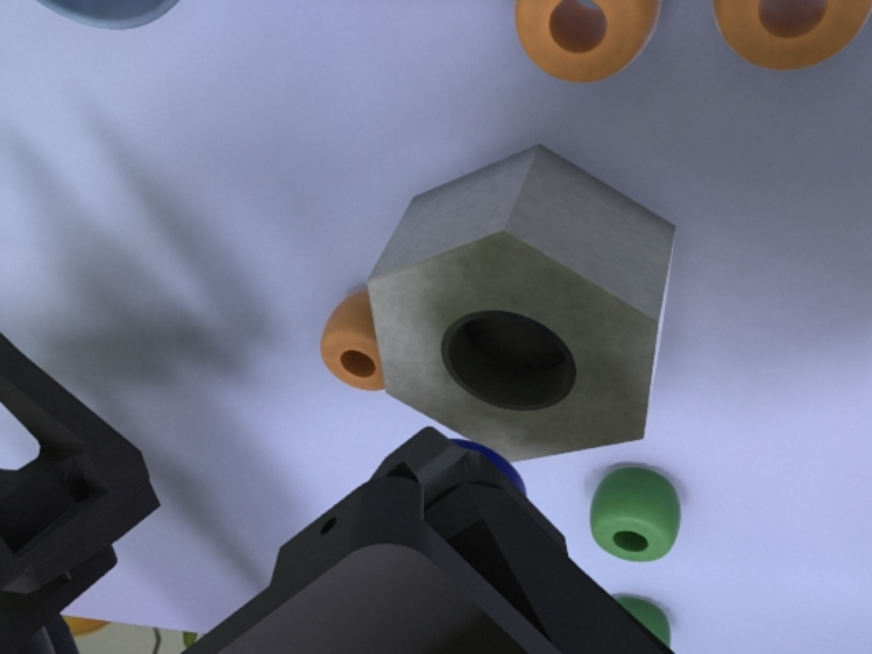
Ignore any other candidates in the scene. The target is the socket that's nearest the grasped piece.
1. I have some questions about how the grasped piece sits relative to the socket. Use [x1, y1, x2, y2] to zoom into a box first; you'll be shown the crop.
[350, 260, 630, 540]
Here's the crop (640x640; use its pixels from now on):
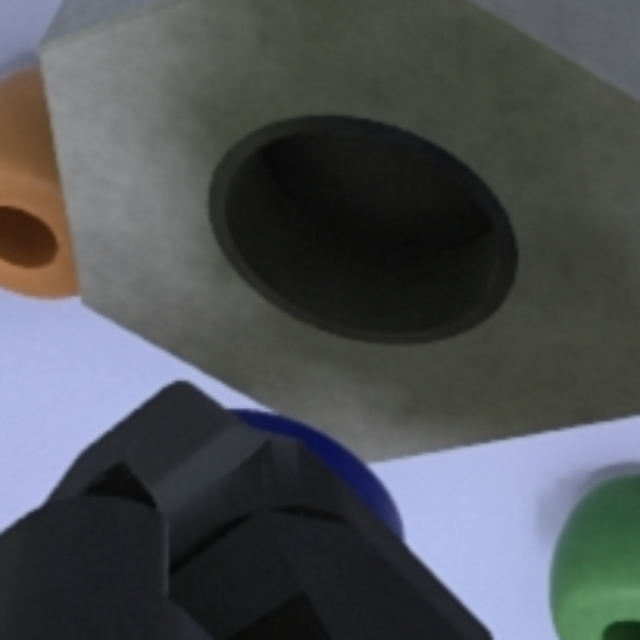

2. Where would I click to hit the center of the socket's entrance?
(359, 235)

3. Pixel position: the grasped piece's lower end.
(296, 484)

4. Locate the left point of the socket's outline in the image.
(226, 190)

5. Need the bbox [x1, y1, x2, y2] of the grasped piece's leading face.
[187, 399, 409, 564]

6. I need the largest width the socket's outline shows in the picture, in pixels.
283 px

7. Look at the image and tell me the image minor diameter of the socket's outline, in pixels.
191 px

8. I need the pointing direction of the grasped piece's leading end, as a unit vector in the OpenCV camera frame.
[0.45, -0.65, 0.61]

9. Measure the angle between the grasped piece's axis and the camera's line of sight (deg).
59°

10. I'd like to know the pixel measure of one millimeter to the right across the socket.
9.4

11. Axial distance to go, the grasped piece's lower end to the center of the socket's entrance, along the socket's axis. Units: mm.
26 mm

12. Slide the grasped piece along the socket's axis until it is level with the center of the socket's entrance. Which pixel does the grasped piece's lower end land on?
(357, 302)

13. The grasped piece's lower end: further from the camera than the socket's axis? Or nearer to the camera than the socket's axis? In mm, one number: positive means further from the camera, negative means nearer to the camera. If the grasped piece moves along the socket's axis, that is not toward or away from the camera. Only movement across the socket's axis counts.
+10

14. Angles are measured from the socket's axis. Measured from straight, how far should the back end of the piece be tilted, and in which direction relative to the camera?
4°, toward the camera

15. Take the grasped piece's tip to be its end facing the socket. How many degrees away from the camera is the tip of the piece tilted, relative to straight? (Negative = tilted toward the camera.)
-4°

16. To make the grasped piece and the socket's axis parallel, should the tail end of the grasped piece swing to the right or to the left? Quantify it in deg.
Right, 9°

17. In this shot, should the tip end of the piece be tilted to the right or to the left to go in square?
It should be tilted to the left.
